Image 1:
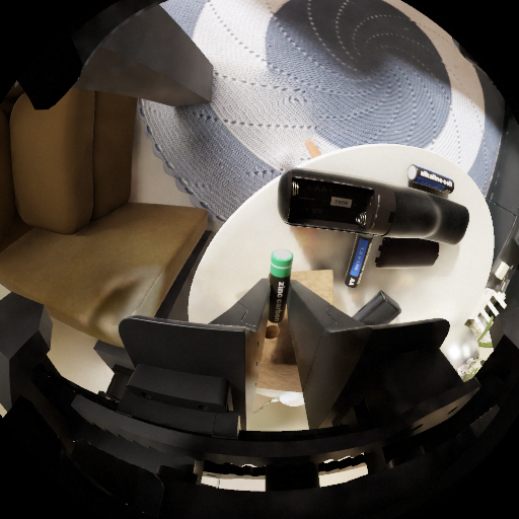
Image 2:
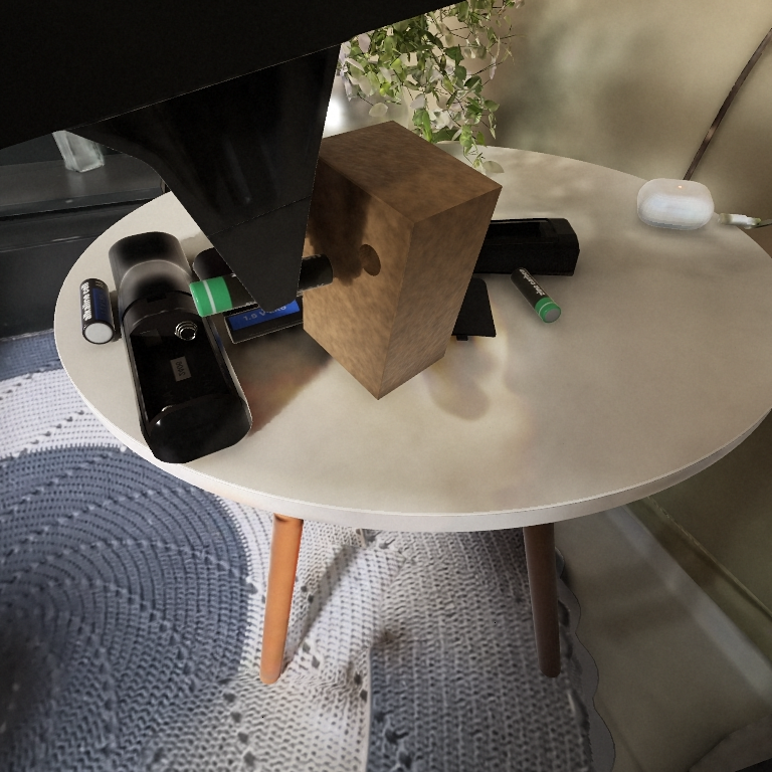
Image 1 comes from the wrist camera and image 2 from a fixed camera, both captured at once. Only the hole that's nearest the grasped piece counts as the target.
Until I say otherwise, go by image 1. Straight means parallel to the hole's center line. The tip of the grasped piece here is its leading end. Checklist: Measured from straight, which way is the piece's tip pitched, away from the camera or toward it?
The tip is pitched 4.5° away from the camera.

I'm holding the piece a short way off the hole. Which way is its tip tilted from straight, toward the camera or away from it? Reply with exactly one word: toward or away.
away

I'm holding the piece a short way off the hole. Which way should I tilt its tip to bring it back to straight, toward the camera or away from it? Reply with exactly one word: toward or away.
toward

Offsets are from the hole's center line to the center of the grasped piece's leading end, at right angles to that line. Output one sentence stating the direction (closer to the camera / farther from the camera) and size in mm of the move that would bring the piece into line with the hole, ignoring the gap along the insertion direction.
Move it 1.3 mm farther from the camera.

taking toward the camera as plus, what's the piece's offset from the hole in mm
+1.3 mm

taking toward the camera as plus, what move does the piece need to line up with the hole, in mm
-1.3 mm

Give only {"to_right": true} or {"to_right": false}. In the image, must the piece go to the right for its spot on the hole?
{"to_right": false}

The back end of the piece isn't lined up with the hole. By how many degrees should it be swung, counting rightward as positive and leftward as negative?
-14.1°

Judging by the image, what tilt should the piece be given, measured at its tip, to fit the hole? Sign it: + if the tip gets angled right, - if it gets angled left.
14.1°
